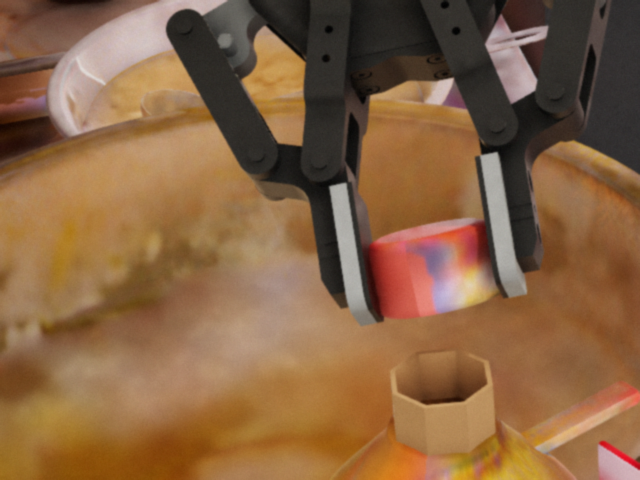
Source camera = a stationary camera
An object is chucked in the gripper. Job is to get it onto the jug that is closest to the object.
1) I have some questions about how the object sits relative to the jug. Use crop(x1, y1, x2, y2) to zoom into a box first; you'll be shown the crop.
crop(340, 170, 600, 430)
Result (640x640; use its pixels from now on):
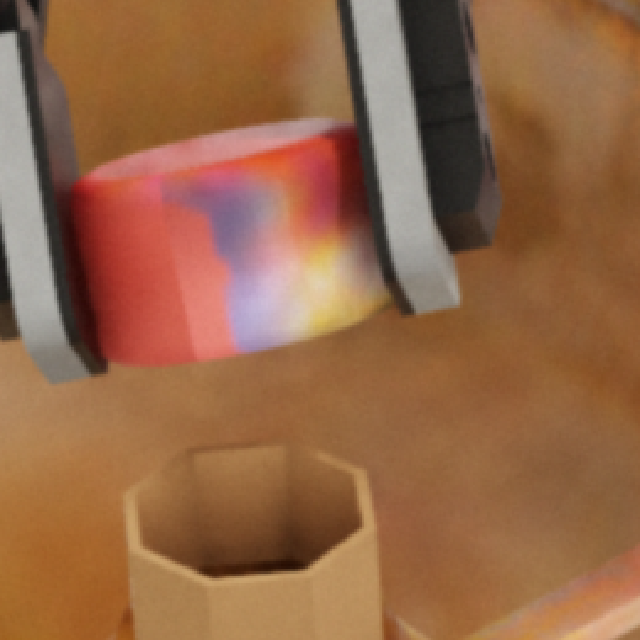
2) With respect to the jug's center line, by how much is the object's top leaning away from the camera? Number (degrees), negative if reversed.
25
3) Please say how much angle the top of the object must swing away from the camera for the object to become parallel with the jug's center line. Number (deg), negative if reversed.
-25
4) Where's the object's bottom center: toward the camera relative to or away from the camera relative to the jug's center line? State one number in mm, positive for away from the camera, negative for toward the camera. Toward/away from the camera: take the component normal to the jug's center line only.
23.9
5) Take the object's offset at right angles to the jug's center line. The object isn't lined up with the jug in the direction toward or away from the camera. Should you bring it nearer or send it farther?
Nearer
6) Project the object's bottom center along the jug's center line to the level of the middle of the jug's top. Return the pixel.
[256, 393]
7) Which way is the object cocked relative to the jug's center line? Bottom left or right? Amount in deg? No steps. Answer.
right, 9 deg
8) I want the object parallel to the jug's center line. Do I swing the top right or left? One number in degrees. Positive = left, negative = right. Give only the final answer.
-9
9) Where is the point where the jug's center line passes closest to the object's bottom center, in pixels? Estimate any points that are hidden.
[244, 446]
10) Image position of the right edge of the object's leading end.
[403, 298]
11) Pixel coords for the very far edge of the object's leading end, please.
[261, 306]
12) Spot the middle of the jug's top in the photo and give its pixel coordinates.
[247, 509]
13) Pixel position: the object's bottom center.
[253, 330]
